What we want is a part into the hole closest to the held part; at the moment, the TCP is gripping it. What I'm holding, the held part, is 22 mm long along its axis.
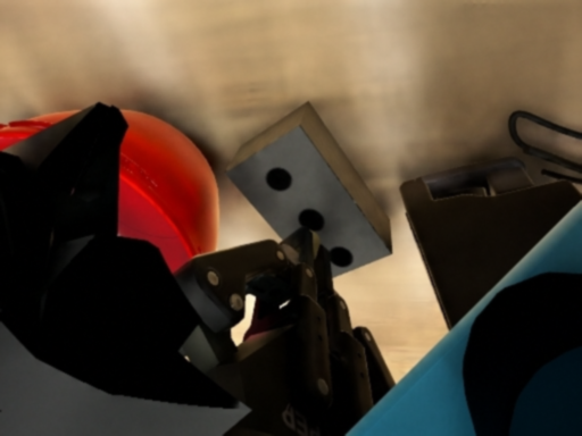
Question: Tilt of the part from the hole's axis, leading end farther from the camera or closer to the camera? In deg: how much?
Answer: Closer, 7°
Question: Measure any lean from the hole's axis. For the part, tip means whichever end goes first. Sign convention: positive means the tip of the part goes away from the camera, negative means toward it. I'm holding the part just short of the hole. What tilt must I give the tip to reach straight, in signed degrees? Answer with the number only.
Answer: 7
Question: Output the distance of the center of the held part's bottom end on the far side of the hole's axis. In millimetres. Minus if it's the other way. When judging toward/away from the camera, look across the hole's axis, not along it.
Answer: 7
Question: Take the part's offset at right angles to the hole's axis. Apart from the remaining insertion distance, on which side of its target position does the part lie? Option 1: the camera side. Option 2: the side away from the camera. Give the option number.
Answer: 2
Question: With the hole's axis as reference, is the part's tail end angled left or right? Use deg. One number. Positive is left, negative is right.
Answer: 6
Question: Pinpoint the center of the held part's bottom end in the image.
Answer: (309, 237)
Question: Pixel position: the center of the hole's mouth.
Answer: (311, 220)
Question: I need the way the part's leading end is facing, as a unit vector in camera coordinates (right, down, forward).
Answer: [0.27, -0.65, 0.71]
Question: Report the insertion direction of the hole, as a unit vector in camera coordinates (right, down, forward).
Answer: [0.16, -0.57, 0.80]
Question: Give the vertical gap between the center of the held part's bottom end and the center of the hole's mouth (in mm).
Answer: 6 mm
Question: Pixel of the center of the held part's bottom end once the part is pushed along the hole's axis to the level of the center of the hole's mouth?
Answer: (310, 230)
